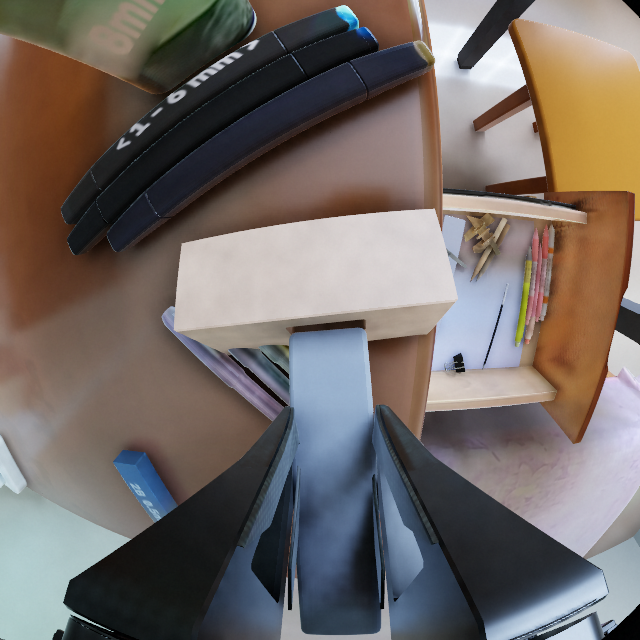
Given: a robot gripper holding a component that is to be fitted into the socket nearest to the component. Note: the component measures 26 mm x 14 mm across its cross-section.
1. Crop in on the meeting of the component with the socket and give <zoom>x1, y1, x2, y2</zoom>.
<zoom>130, 290, 480, 640</zoom>
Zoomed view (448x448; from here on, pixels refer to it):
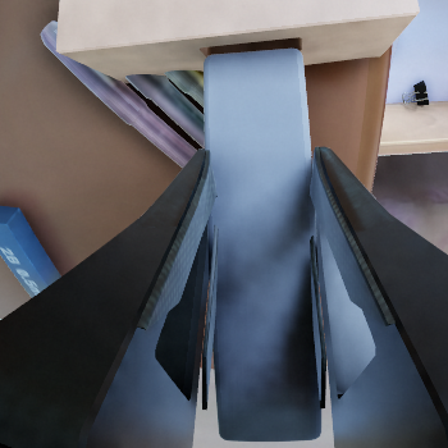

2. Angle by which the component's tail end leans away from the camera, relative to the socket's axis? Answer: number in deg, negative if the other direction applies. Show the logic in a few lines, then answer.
Leading end at (254, 58)
50 mm back along its center line: (263, 246)
If it were straight, that would be at (268, 242)
The difference has a component of 4.4 px nearer to the camera
At about 0.86 px/mm, that's 4.4 / 0.86 = 5.1 mm
Its tail end leans asin(5.1 / 50) = 6° that way, so its leading end points further from the camera
Final answer: -6

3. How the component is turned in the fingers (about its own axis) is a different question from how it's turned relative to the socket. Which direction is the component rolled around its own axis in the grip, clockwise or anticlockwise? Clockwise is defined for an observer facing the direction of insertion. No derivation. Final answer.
Anticlockwise

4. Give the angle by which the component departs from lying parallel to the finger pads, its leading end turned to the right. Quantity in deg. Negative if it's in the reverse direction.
-2

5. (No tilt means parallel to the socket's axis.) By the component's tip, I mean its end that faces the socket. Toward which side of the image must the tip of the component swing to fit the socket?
Left

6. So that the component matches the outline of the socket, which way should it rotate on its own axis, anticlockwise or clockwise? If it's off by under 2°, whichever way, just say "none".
none

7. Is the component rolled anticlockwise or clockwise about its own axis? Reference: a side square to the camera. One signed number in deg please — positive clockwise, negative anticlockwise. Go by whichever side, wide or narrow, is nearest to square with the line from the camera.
-4

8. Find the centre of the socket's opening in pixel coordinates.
(252, 49)

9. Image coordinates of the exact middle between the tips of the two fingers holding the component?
(260, 169)

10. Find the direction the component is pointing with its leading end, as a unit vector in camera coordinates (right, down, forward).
[-0.04, -0.92, 0.38]

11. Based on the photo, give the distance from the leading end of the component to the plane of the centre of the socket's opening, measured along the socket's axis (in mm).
1.9 mm

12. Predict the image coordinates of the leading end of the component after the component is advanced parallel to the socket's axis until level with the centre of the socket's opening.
(253, 51)

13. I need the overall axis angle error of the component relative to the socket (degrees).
6°
